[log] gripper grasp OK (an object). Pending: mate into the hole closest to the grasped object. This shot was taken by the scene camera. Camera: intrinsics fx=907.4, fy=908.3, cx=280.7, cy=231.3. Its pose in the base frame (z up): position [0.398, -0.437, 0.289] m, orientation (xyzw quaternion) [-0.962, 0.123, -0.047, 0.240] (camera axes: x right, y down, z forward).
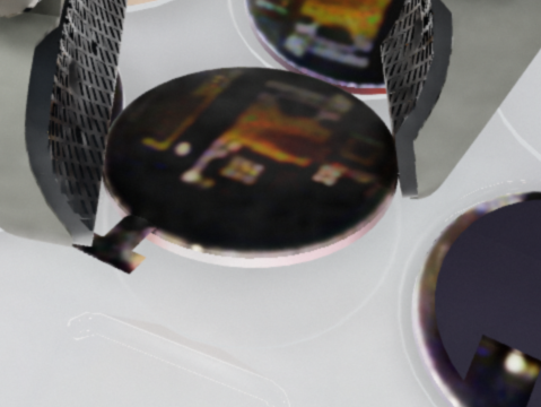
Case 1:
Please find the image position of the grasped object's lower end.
(251, 164)

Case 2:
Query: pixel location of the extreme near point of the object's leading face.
(251, 270)

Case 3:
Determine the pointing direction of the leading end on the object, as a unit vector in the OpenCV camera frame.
[-0.04, 0.72, 0.69]

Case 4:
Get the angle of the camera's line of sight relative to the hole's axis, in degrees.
30 degrees

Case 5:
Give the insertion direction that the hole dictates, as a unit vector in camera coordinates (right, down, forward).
[-0.03, 0.47, 0.88]

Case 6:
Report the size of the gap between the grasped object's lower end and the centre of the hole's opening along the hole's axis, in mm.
9.1 mm

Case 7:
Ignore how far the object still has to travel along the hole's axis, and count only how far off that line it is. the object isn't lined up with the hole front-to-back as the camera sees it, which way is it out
back, away from the camera

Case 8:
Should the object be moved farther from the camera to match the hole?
No

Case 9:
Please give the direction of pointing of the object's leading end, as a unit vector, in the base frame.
[-0.09, -0.29, -0.95]

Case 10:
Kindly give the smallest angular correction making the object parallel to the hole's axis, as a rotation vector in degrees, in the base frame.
[17, -5, 0]

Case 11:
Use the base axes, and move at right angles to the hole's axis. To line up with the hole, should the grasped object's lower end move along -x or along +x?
-x

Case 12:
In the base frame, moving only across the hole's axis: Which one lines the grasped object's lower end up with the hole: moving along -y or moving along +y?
-y

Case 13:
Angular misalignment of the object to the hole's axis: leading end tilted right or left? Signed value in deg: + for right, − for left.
-1

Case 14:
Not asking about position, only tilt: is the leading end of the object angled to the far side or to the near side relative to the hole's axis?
Near side
